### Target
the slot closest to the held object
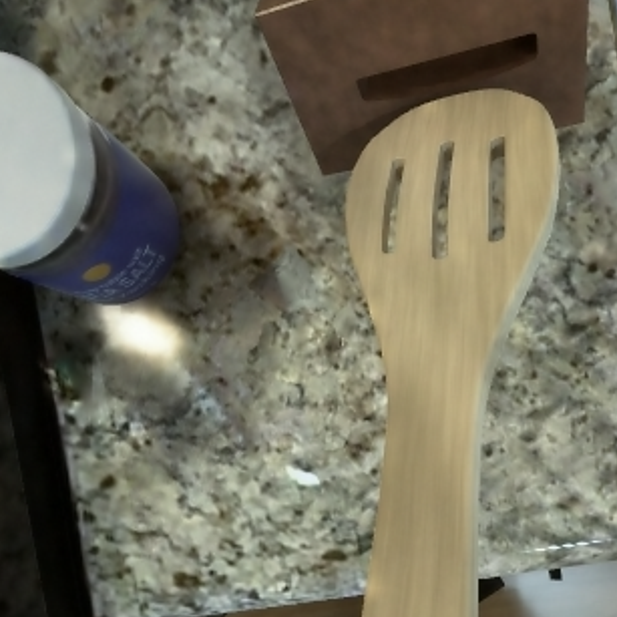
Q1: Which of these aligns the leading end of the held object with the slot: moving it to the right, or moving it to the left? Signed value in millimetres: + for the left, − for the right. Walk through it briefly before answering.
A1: Leading end at (455, 102), slot at (444, 73)
Gap along the axis ≈ 7.4 mm
Pushed straight in, it lands at (456, 88)
Its miss has a component of 13.6 px to the right
Scale that way ≈ 3.18 px/mm
Offset = 13.6 / 3.18 = 4.3 mm
So: 4.3
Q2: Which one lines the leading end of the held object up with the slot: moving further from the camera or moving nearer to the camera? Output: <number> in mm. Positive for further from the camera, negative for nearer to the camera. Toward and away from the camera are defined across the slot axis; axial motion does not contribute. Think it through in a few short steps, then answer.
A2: Leading end at (455, 102), slot at (444, 73)
Gap along the axis ≈ 7.4 mm
Pushed straight in, it lands at (456, 88)
Its miss has a component of 14.3 px further from the camera
Scale that way ≈ 3.16 px/mm
Offset = 14.3 / 3.16 = 4.5 mm
So: -4.5
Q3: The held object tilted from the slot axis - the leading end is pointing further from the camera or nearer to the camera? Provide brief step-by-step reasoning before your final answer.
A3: Leading end at (455, 102)
50 mm back along its center line: (448, 204)
If it were straight, that would be at (448, 216)
The difference has a component of 11.4 px nearer to the camera
At about 2.94 px/mm, that's 11.4 / 2.94 = 3.9 mm
Its tail end leans asin(3.9 / 50) = 4° that way, so its leading end points further from the camera
So: Further
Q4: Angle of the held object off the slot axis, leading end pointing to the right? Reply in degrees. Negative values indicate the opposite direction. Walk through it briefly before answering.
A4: Leading end at (455, 102)
50 mm back along its center line: (448, 204)
If it were straight, that would be at (448, 216)
The difference has a component of 1.4 px to the left
At about 3.71 px/mm, that's 1.4 / 3.71 = 0.4 mm
Its tail end leans asin(0.4 / 50) = 0° that way
So: 0
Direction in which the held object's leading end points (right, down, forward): [0.14, -0.85, 0.51]
